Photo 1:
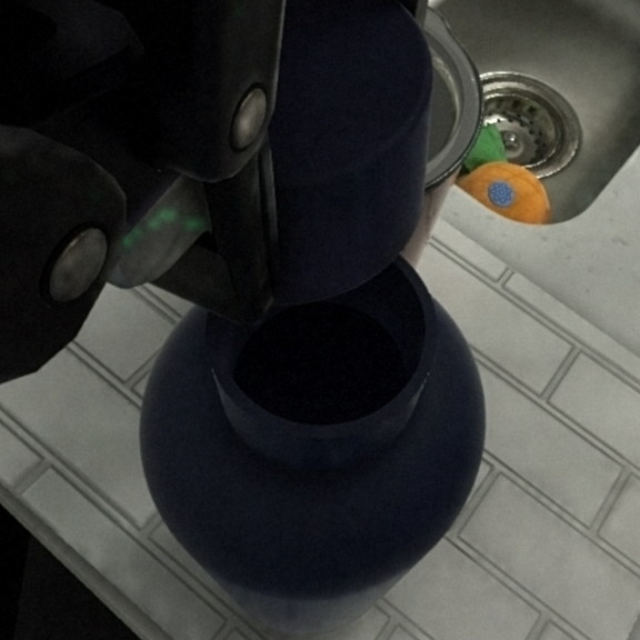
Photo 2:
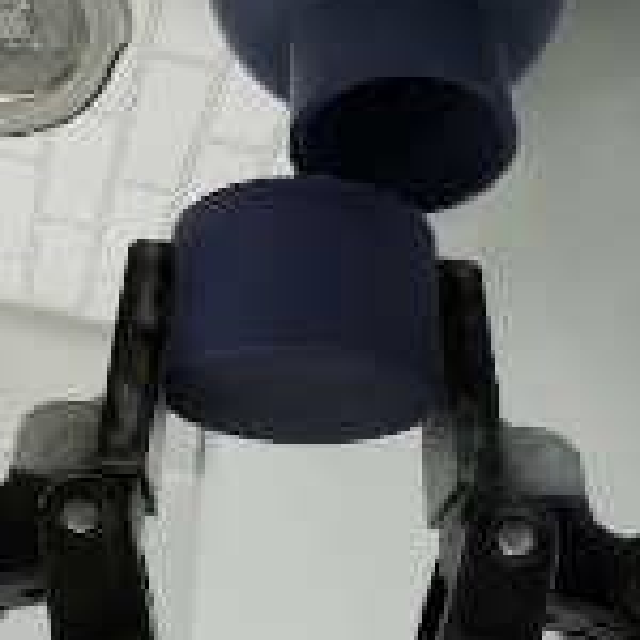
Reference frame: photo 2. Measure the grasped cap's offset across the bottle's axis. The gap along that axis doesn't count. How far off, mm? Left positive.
16.0 mm
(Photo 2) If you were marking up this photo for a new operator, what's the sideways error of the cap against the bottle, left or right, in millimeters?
Left, 16.0 mm
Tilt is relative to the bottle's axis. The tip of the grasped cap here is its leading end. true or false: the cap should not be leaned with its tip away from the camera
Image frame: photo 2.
false
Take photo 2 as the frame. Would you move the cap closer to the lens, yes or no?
Yes
